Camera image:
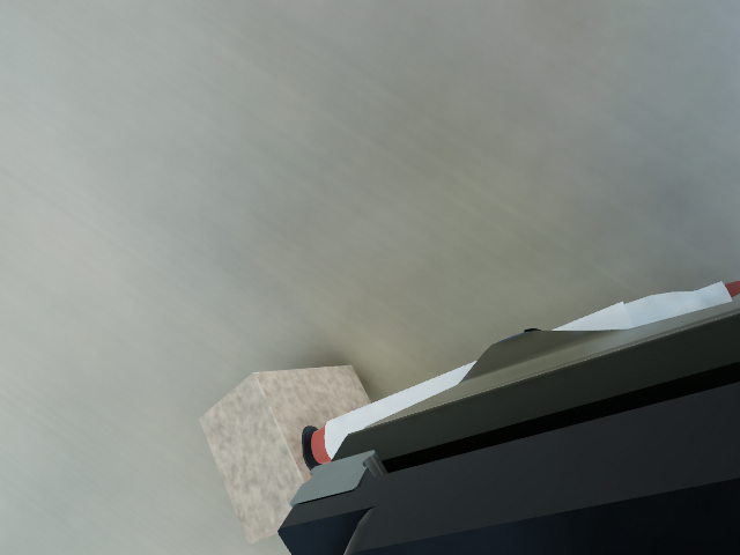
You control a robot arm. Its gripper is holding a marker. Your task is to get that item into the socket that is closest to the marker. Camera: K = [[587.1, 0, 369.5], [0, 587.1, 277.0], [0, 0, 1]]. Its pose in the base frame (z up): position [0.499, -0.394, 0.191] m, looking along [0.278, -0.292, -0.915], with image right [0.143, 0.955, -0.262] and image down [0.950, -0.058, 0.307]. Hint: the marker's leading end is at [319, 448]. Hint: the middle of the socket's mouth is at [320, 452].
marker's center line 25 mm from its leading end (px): [390, 421]
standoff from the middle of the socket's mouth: 5 mm
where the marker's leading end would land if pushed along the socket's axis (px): [308, 457]
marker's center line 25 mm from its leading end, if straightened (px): [378, 406]
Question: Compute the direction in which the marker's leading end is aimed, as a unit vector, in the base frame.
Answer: [0.38, -0.92, 0.00]
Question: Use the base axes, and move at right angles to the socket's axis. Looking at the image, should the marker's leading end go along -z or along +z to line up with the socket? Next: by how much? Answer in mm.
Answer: 6 mm -z
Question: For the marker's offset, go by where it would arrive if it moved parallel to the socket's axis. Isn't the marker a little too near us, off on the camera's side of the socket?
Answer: Yes
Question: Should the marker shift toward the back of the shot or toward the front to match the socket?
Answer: Toward the back
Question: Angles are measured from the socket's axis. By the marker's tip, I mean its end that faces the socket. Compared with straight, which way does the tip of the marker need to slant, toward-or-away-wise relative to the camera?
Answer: Away from the camera
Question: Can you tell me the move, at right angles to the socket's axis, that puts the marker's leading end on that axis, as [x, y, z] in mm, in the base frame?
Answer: [2.2, 1.5, -5.8]
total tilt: 12 degrees
